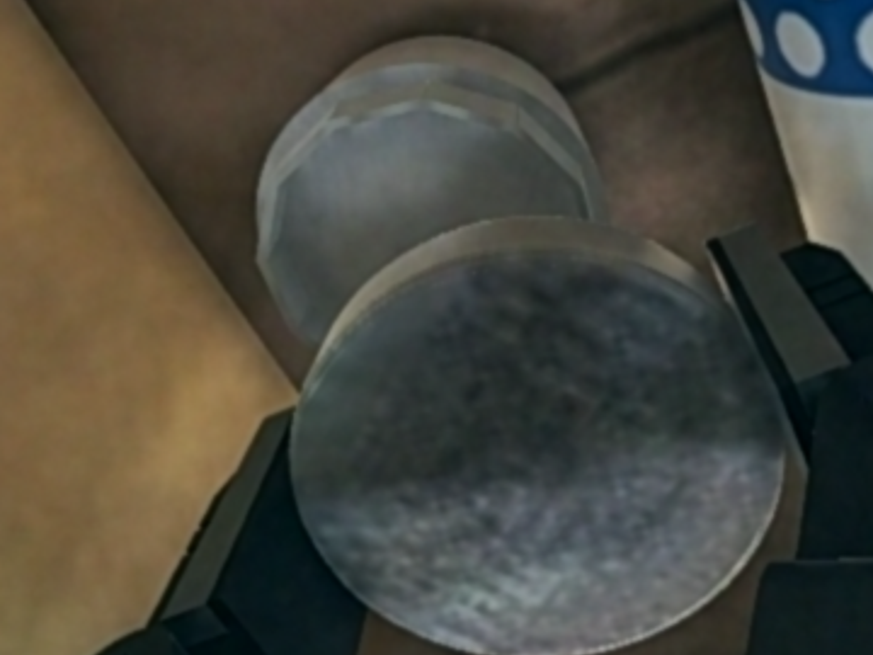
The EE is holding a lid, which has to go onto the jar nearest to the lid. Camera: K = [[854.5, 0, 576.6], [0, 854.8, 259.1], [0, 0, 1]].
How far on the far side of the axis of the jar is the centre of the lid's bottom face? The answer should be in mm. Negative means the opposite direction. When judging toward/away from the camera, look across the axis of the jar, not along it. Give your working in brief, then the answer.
Leading end at (540, 423), jar at (431, 262)
Gap along the axis ≈ 26.7 mm
Pushed straight on, it lands at (537, 307)
Its miss has a component of 36.7 px away from the camera
Scale that way ≈ 5.68 px/mm
Offset = 36.7 / 5.68 = 6.5 mm
Answer: 6.5
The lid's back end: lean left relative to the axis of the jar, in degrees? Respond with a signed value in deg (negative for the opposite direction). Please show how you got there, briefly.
Leading end at (540, 423)
10 mm back along its center line: (540, 472)
If it were straight, that would be at (541, 480)
The difference has a component of 2.4 px left
At about 8.65 px/mm, that's 2.4 / 8.65 = 0.3 mm
Its back end leans asin(0.3 / 10) = 2° that way, so its leading end points right
Answer: 2
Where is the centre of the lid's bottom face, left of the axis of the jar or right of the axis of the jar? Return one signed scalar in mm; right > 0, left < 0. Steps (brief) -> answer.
Leading end at (540, 423), jar at (431, 262)
Gap along the axis ≈ 26.7 mm
Pushed straight on, it lands at (537, 307)
Its miss has a component of 110.0 px right
Scale that way ≈ 6.7 px/mm
Offset = 110.0 / 6.7 = 16.4 mm
Answer: 16.4
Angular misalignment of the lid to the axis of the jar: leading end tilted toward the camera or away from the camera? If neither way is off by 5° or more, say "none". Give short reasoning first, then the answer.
Leading end at (540, 423)
10 mm back along its center line: (540, 472)
If it were straight, that would be at (541, 480)
The difference has a component of 7.6 px toward the camera
At about 6.49 px/mm, that's 7.6 / 6.49 = 1.2 mm
Its back end leans asin(1.2 / 10) = 7° that way, so its leading end points away from the camera
Answer: Away
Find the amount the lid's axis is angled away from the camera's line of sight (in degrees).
34°
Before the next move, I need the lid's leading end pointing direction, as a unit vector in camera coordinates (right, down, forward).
[-0.04, -0.39, 0.92]
